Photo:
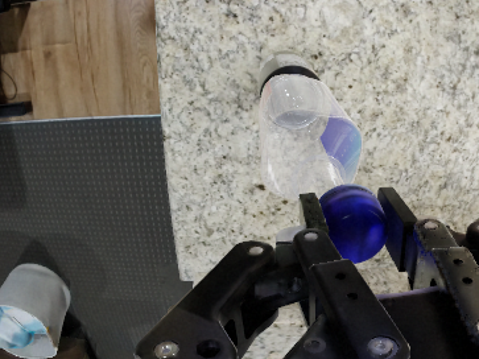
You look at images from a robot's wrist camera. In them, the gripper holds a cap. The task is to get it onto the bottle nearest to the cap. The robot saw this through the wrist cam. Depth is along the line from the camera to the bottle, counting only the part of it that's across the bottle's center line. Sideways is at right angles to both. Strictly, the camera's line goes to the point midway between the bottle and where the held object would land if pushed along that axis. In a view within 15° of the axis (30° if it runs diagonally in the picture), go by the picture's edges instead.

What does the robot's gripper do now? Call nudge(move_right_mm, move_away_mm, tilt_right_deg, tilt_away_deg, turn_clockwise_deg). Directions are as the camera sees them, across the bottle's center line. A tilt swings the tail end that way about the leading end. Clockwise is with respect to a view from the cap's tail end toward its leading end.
nudge(-7.5, 10.7, 0, 0, 0)
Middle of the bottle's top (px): [324, 197]
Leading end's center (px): [346, 213]
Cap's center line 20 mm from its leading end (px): [356, 240]
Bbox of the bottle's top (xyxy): [301, 176, 347, 217]
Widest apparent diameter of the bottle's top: 47 px
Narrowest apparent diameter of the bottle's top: 40 px
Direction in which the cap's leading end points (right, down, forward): [-0.05, -0.46, 0.89]
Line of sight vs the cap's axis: 35°
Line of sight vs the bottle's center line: 32°
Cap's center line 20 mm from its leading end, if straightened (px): [356, 240]
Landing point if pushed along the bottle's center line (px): [331, 176]
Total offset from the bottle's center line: 13.1 mm
